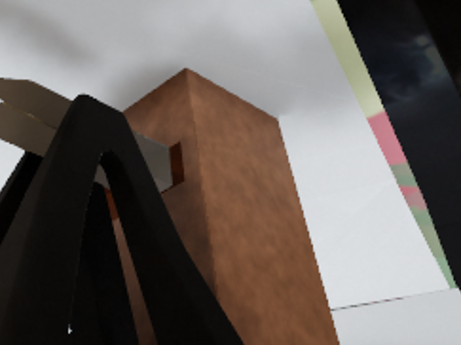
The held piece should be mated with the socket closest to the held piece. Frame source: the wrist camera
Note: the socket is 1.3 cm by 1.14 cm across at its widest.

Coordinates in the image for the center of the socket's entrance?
(166, 169)
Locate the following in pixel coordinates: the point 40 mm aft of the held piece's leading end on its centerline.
(31, 117)
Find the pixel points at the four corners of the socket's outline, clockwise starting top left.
(149, 159), (180, 140), (185, 180), (151, 199)
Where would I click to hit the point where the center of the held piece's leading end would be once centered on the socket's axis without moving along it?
(148, 161)
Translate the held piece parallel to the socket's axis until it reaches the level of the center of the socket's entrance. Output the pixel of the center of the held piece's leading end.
(174, 184)
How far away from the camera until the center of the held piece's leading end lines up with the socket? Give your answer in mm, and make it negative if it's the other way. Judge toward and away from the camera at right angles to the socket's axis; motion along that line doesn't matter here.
5.0
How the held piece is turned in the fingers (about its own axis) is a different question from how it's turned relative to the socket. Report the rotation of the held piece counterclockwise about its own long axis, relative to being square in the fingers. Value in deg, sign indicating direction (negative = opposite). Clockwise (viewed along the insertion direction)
0
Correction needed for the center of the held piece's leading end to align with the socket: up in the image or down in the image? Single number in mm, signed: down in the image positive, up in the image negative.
-2.4
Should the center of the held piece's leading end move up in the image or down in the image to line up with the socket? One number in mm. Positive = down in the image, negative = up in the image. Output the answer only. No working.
-2.4
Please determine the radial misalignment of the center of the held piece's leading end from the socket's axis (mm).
5.5 mm
